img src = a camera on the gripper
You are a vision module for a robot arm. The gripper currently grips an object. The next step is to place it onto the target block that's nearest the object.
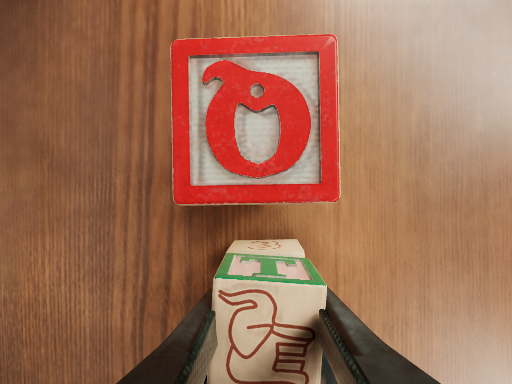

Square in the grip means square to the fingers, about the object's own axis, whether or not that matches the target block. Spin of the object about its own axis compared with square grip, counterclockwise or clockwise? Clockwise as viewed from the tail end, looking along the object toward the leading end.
Clockwise

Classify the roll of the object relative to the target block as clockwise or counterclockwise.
Clockwise

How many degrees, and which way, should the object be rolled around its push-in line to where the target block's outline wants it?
5° counterclockwise.

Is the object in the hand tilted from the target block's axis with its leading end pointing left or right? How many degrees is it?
Left, 1°

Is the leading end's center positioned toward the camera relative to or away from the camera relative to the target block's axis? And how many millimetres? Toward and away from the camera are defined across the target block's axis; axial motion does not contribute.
Toward, 0.1 mm
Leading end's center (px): [264, 296]
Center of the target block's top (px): [265, 291]
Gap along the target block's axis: 6.0 mm
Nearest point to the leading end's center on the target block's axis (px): [265, 297]
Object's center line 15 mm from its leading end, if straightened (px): [264, 314]
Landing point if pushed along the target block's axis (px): [264, 291]
